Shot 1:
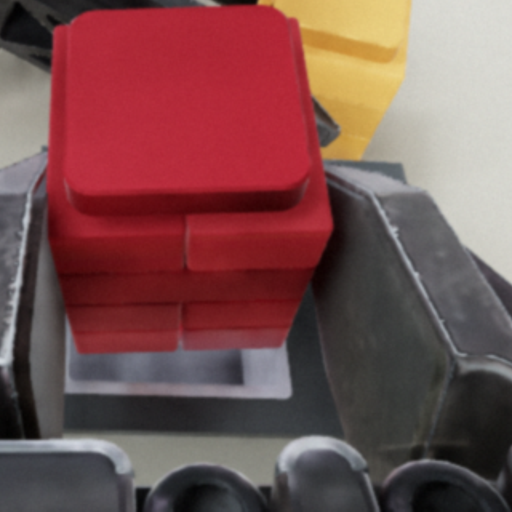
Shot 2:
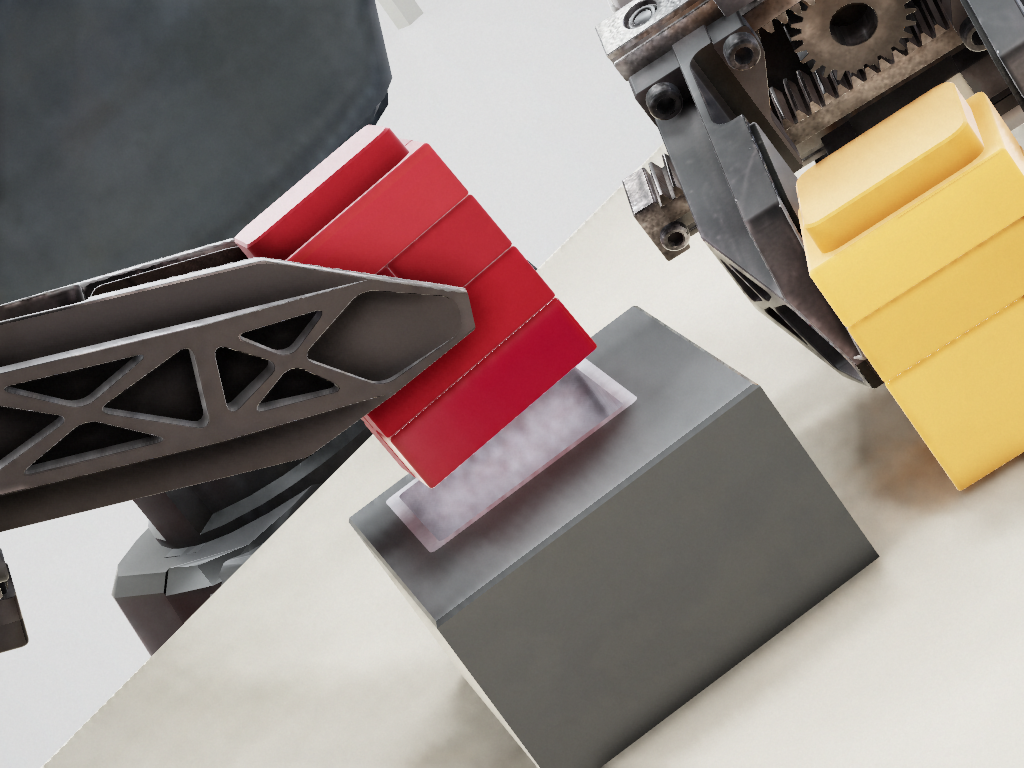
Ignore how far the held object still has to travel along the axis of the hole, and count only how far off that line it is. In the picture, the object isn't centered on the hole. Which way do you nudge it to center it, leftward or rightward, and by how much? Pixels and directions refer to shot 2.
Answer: Leftward, 2 mm
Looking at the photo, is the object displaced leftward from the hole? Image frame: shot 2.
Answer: No
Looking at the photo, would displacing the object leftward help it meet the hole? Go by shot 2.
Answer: Yes
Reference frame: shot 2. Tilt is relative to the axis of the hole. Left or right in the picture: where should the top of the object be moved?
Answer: Right
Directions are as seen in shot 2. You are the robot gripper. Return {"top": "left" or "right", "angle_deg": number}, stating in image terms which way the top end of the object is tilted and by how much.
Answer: {"top": "left", "angle_deg": 4.1}
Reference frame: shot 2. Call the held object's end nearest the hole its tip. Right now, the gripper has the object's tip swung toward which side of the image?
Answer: Right
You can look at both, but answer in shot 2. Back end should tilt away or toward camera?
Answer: toward
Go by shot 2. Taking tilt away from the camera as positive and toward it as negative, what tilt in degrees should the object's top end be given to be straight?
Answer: -6.1°
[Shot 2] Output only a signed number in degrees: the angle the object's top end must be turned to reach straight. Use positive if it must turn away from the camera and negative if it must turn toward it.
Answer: -6.1
